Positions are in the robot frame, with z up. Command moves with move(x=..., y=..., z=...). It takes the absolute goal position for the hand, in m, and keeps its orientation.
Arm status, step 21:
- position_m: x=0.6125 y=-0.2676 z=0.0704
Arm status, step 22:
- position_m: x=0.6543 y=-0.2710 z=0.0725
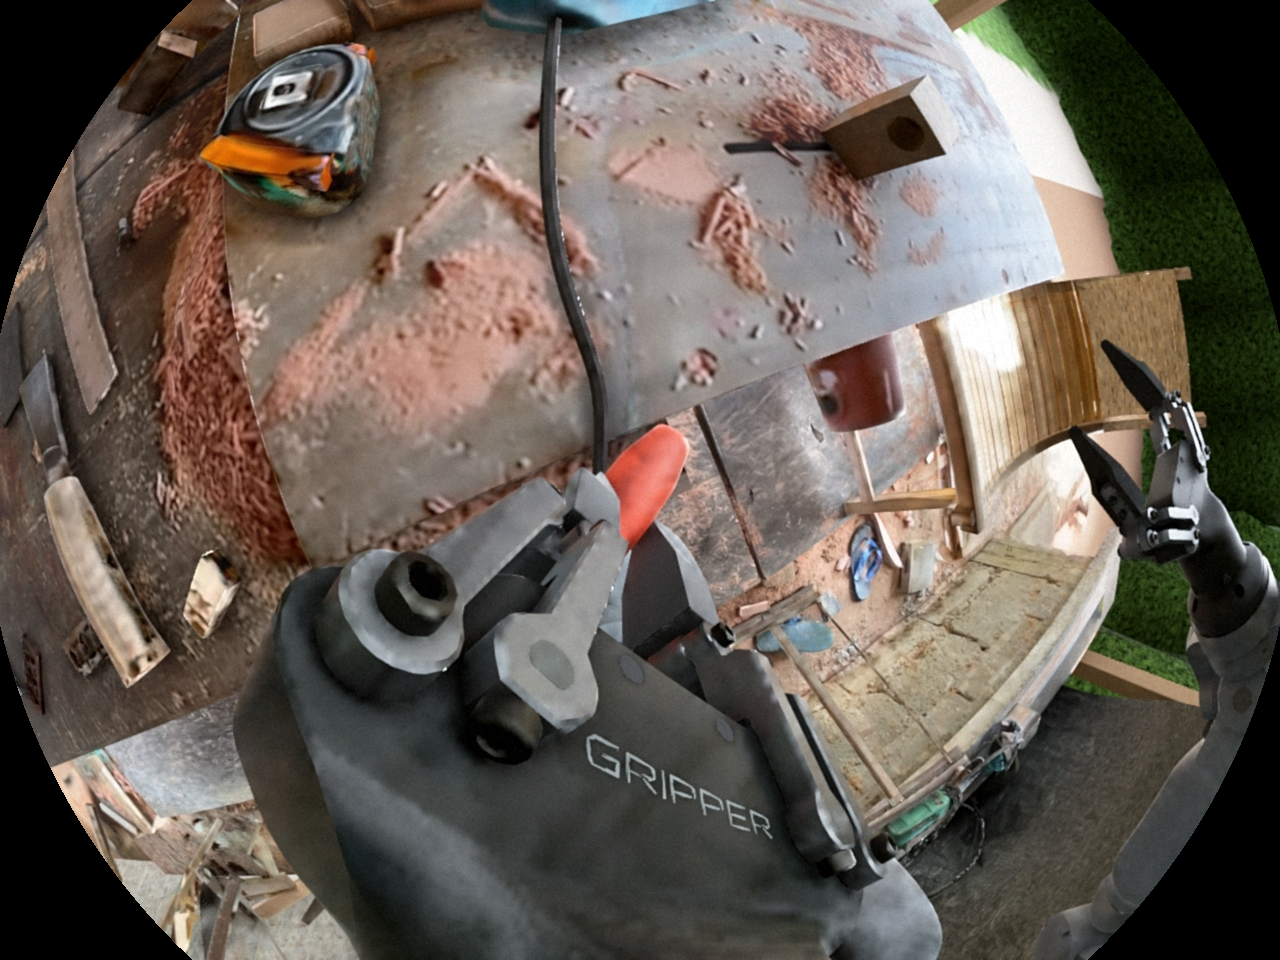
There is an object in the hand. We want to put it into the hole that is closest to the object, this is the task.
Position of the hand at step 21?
x=0.6125 y=-0.2676 z=0.0704
